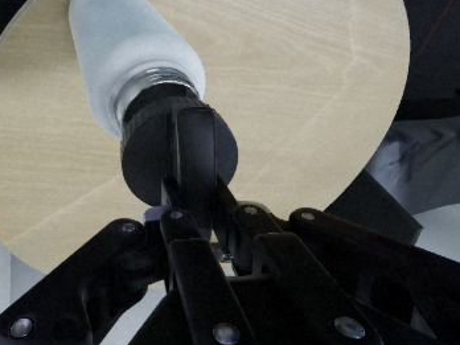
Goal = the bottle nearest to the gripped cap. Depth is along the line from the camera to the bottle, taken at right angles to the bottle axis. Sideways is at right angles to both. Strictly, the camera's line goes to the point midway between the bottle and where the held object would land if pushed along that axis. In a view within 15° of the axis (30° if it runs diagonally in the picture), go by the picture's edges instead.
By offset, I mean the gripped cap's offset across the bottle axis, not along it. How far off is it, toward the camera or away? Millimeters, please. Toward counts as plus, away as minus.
-8 mm

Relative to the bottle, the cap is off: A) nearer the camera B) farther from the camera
B

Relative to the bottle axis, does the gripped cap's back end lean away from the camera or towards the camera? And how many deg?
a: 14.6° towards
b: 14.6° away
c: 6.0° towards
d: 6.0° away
a

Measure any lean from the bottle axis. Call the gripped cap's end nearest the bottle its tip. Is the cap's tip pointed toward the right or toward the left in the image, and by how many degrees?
Toward the right, 3.8°

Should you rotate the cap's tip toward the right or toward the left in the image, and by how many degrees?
Toward the left, 3.8°

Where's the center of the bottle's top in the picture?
[162, 119]

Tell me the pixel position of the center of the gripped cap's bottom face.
[174, 147]

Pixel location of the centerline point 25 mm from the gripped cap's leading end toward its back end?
[181, 167]

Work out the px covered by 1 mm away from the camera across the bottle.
1.2

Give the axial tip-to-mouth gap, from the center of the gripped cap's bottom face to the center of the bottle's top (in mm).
20 mm

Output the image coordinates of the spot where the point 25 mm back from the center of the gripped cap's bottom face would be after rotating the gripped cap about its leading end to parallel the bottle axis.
[188, 173]

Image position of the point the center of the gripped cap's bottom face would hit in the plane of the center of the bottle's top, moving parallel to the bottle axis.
[164, 128]
